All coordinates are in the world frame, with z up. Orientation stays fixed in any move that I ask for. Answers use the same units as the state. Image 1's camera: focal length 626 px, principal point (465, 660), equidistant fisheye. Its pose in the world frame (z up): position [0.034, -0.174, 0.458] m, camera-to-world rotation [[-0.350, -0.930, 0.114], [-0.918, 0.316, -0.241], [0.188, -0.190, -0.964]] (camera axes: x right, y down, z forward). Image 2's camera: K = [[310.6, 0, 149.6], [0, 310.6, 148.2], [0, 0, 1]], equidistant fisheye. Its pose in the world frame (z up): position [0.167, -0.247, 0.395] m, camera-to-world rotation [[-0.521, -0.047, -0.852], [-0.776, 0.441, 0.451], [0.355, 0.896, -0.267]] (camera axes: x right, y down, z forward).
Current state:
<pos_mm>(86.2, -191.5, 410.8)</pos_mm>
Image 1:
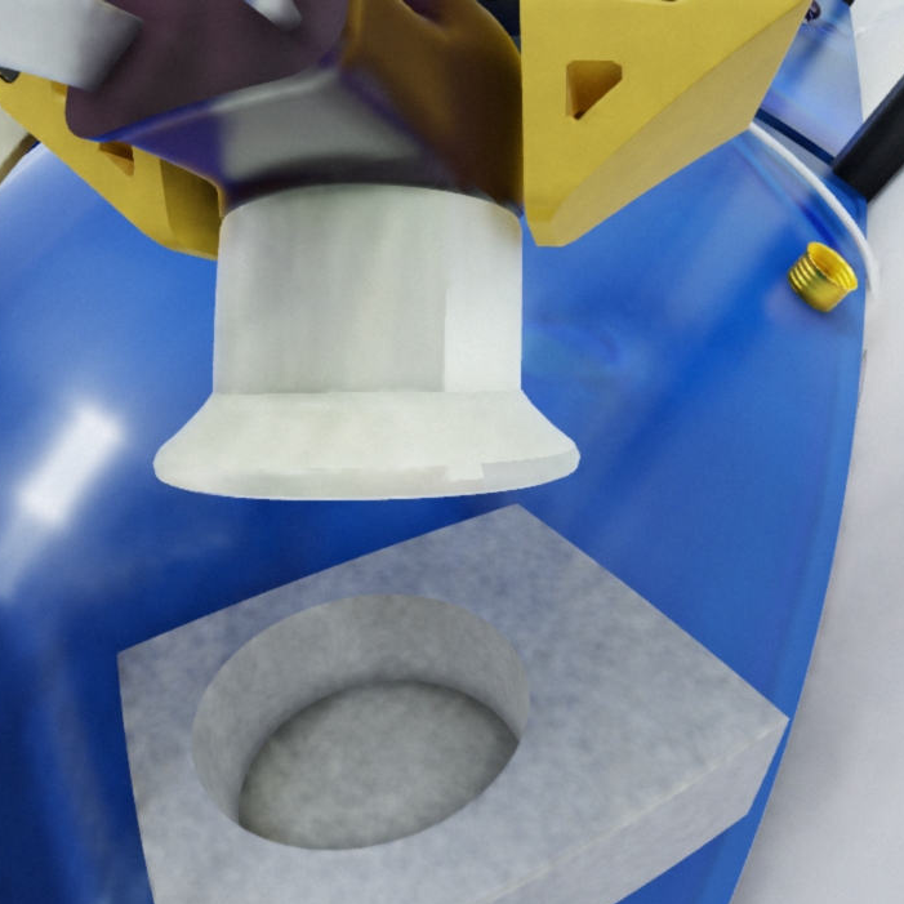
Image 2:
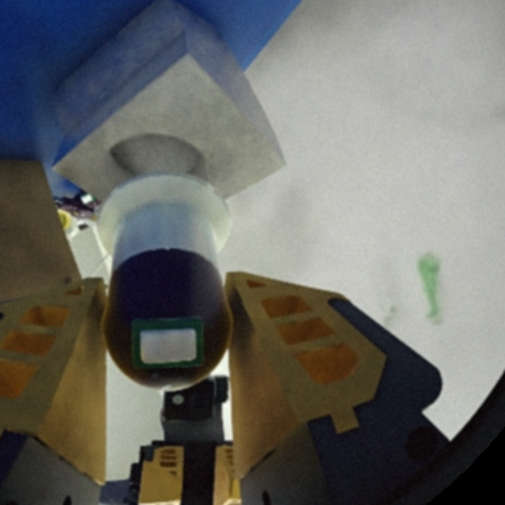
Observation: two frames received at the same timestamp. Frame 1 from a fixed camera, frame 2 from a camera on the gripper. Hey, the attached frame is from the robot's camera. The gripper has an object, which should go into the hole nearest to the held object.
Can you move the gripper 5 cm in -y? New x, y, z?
(86.2, -241.5, 410.8)
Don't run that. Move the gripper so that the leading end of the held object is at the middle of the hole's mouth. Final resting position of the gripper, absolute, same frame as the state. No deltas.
(62.5, -182.6, 386.9)
